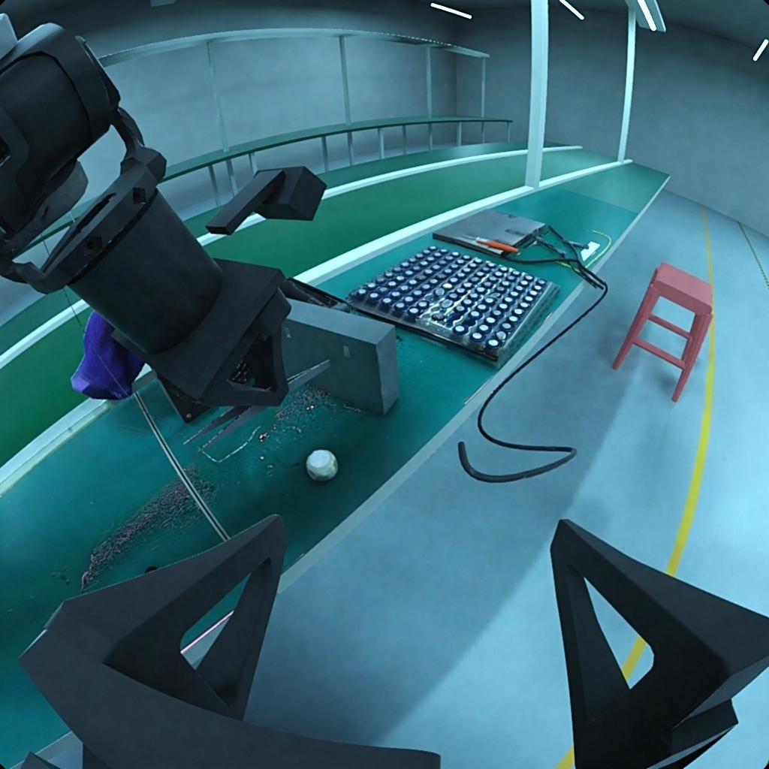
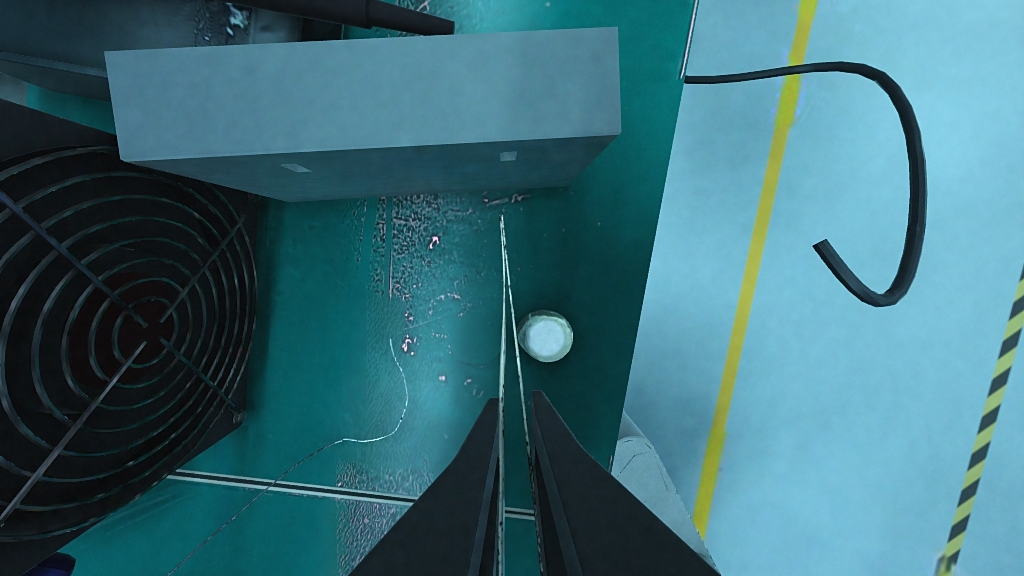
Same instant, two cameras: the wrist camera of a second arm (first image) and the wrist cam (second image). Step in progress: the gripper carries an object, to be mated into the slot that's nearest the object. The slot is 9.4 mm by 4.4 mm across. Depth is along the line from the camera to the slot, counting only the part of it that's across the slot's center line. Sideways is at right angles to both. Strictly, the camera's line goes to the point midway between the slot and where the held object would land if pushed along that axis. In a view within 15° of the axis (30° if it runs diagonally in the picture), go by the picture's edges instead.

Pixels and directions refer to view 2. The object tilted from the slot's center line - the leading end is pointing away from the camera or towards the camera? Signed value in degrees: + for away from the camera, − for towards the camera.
15

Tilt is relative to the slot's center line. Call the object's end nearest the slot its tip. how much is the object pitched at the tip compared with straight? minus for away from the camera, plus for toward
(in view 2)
-15°

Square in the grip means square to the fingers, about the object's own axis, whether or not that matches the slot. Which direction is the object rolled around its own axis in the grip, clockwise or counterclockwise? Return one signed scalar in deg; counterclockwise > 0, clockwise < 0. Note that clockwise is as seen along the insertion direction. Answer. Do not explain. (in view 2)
2

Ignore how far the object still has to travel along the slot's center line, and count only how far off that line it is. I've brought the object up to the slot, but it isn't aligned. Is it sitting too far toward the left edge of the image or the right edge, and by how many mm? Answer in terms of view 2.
The left edge, 3.4 mm

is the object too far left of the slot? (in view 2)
yes
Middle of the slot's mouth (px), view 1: [346, 351]
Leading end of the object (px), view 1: [329, 363]
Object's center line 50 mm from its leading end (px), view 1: [285, 388]
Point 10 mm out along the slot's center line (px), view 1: [339, 358]
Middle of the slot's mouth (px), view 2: [508, 156]
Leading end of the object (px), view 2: [501, 217]
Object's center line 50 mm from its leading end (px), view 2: [510, 375]
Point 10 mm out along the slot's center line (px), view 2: [510, 188]
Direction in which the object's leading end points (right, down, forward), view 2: [-0.06, -0.98, 0.17]
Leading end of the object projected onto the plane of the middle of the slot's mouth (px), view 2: [497, 156]
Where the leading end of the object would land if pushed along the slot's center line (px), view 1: [342, 349]

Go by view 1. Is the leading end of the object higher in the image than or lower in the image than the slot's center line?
Higher

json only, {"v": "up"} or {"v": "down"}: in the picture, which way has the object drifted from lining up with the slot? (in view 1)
{"v": "up"}
